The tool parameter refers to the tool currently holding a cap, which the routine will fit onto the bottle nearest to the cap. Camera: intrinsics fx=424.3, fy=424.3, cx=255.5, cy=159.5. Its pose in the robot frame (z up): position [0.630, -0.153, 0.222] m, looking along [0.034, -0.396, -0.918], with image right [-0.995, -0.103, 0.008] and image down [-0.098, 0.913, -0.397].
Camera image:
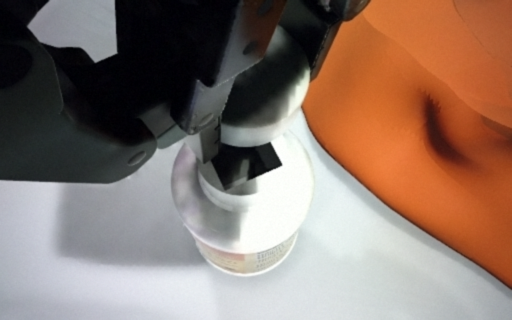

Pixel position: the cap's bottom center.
(243, 92)
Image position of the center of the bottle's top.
(241, 152)
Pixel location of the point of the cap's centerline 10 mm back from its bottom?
(245, 77)
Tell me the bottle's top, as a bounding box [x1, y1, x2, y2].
[195, 112, 287, 195]
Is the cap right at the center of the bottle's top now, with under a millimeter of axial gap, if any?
no
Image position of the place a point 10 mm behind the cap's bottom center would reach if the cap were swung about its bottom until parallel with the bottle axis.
(243, 75)
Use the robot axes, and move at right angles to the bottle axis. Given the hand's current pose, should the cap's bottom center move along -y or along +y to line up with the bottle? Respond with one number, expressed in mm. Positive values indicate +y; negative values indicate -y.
18.9
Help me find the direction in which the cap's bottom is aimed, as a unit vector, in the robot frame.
[0.09, -0.08, -0.99]
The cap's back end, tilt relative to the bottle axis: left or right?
right
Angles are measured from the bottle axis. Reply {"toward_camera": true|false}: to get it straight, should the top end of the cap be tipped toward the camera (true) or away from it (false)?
{"toward_camera": false}
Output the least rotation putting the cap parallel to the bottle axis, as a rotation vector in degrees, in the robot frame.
[4, 5, 0]
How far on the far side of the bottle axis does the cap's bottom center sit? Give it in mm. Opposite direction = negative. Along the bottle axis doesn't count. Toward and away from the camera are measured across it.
18.8
